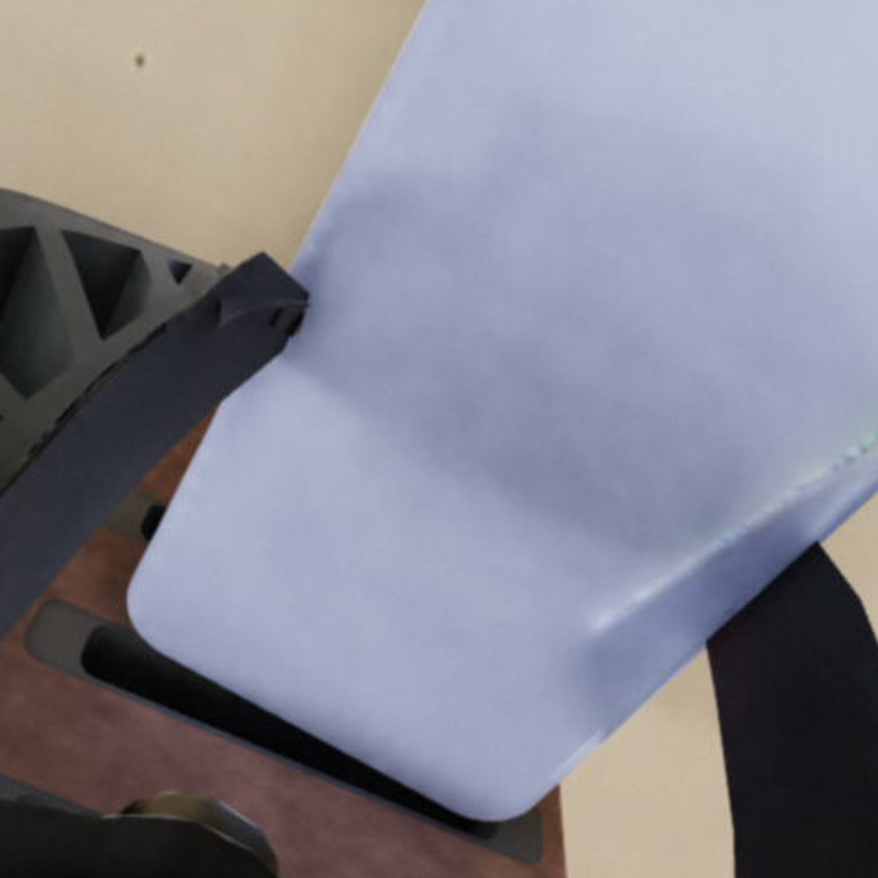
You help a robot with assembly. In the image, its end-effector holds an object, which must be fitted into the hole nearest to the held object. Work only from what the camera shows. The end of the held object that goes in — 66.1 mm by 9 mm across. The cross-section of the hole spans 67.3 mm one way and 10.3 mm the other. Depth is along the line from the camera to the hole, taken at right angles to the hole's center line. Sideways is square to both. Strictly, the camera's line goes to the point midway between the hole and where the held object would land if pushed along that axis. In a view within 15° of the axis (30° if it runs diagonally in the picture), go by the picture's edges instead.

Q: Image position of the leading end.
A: (314, 719)
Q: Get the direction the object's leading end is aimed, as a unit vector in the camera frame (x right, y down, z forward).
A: [-0.45, 0.66, 0.60]
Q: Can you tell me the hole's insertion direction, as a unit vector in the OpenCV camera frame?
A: [-0.44, 0.70, 0.56]
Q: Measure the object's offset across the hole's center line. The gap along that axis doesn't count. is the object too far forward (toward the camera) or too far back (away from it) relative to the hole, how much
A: too far back, 2.5 mm
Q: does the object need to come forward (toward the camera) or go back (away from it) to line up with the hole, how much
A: forward, 2.5 mm
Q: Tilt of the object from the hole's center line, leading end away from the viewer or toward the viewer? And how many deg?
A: away, 2.7°
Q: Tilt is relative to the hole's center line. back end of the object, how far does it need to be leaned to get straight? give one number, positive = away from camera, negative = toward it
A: +2.7°
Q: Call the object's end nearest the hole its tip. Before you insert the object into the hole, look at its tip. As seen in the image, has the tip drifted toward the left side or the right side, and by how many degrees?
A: The left side, 1.9 degrees
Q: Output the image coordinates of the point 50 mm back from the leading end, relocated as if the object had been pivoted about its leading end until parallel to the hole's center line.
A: (489, 469)
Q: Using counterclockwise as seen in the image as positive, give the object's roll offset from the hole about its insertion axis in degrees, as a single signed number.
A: -6.3
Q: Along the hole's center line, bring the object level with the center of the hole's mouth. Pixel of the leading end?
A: (308, 726)
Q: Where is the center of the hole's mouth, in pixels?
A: (299, 735)
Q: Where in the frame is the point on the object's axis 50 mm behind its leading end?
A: (495, 485)
